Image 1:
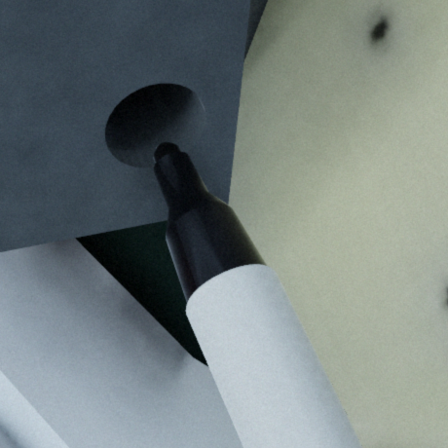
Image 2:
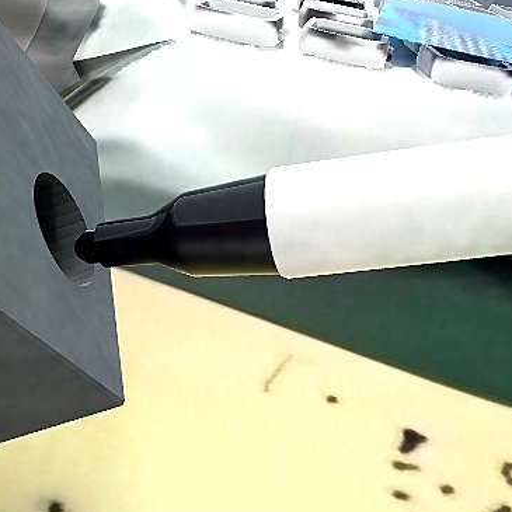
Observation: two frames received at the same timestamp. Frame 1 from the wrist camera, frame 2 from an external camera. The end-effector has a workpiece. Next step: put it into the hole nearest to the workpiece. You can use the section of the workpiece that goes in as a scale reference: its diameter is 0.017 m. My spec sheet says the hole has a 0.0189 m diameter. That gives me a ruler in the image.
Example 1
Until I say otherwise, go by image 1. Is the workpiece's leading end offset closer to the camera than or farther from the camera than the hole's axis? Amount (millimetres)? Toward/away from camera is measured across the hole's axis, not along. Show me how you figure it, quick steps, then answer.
Image 1: leading end at [162, 145], hole at [156, 127]
Image 2: leading end at [75, 249], hole at [65, 229]
Let g be the gap along the axis, d the offset away from image 1's camera, and s the offset to the right in image 1
s ≈ -0.3 mm
In image 1 it looks 3.3 mm out along the axis: 0.69 g + 0.73 d = 3.3
In image 2 it looks 0.4 mm out along the axis: 0.93 g - 0.12 d + 0.34 s = 0.4
Solving: g = 1.0 mm, d = 3.6 mm
So: Farther, 3.6 mm
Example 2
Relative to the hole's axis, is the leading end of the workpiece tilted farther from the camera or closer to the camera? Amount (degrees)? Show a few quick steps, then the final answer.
If it were straight, the workpiece would be seen about 45° from end-on
It's seen about 55° from end-on
Its back end leans 55 - 45 = 10° farther from the camera, so its leading end points closer to the camera
So: Closer, 10 degrees
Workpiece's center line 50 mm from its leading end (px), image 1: [270, 379]
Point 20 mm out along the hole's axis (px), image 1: [191, 204]
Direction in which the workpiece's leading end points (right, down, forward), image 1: [-0.39, -0.86, 0.33]
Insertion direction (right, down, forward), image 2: [-0.95, 0.30, 0.11]
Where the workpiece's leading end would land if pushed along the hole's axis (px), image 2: [70, 250]
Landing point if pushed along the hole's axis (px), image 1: [161, 141]
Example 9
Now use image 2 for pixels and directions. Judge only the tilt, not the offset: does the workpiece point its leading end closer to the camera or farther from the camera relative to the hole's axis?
Farther
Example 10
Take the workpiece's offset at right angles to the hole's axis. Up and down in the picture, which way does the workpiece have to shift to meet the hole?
Up
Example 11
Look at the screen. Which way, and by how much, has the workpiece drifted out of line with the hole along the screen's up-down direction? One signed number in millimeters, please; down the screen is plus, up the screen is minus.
+3.4 mm
